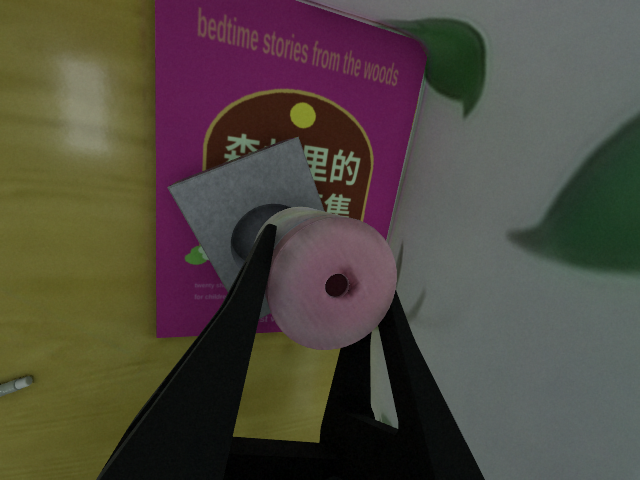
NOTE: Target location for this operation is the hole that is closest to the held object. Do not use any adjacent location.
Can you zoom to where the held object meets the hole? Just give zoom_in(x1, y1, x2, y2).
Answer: zoom_in(180, 140, 410, 370)
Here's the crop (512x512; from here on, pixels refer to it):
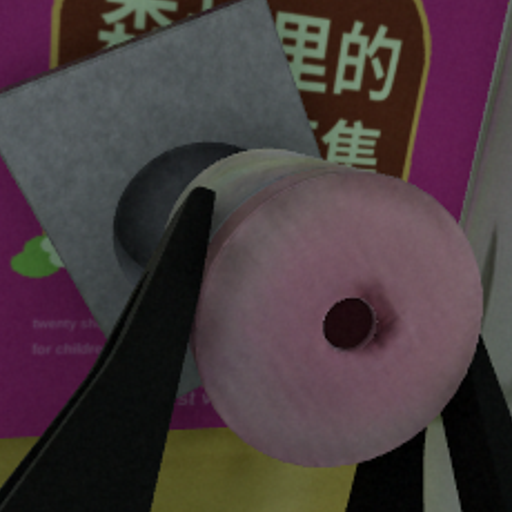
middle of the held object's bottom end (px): (265, 251)
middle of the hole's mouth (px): (208, 232)
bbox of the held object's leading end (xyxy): [161, 149, 360, 348]
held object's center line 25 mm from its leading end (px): (295, 276)
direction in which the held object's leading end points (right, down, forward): [-0.30, -0.16, 0.94]
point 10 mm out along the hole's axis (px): (214, 243)
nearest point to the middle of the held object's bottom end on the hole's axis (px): (225, 264)
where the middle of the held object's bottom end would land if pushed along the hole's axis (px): (242, 220)

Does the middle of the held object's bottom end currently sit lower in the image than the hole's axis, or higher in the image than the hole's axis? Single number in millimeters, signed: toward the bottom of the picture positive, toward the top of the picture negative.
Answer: -2.2

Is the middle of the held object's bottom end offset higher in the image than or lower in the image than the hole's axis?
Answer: higher

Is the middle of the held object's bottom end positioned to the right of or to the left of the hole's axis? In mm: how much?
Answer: 9.7 mm right

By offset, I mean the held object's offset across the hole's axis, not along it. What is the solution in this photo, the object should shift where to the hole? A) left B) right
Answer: A

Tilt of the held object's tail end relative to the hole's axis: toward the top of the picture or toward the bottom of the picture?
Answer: up

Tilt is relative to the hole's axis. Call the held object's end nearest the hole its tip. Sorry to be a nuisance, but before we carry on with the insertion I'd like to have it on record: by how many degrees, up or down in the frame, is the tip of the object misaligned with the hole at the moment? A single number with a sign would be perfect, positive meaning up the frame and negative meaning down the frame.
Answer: -7°

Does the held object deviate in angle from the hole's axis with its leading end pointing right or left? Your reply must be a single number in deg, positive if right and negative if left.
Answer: 1
